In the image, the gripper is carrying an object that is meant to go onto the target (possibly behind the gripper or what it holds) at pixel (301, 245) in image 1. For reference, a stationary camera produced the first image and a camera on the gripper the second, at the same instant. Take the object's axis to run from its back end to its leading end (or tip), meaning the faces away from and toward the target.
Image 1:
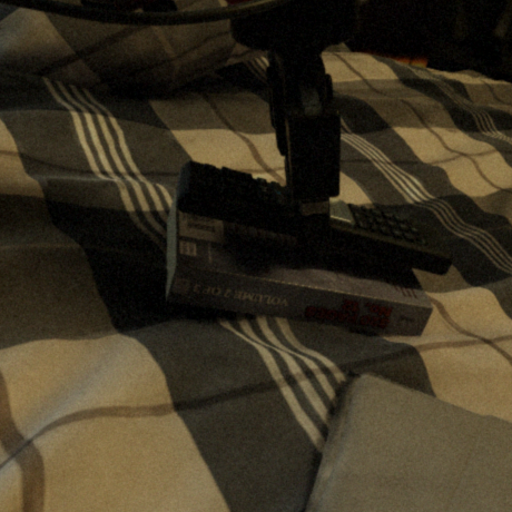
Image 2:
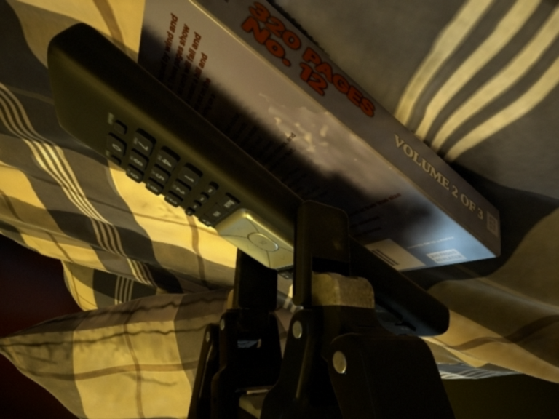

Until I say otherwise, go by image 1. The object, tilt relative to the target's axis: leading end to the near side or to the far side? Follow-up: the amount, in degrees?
0°
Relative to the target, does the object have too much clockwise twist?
Yes.
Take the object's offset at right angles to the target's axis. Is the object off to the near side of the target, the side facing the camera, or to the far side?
near
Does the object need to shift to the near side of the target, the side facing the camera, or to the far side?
far
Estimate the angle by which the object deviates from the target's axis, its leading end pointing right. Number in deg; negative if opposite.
-2
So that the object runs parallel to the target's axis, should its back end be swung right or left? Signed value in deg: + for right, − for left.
-2
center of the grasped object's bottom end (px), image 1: (314, 233)
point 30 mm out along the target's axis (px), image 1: (314, 208)
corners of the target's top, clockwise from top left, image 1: (174, 186), (391, 232), (434, 308), (175, 264)
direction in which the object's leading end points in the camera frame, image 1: [-0.36, 0.85, 0.37]
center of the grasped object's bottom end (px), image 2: (280, 207)
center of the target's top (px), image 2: (289, 192)
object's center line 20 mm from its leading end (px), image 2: (262, 242)
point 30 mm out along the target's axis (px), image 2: (268, 241)
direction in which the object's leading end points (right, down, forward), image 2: [0.38, -0.77, 0.52]
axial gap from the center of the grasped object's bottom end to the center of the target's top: 14.7 mm
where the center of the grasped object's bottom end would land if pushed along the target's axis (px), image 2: (290, 183)
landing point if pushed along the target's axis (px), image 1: (307, 251)
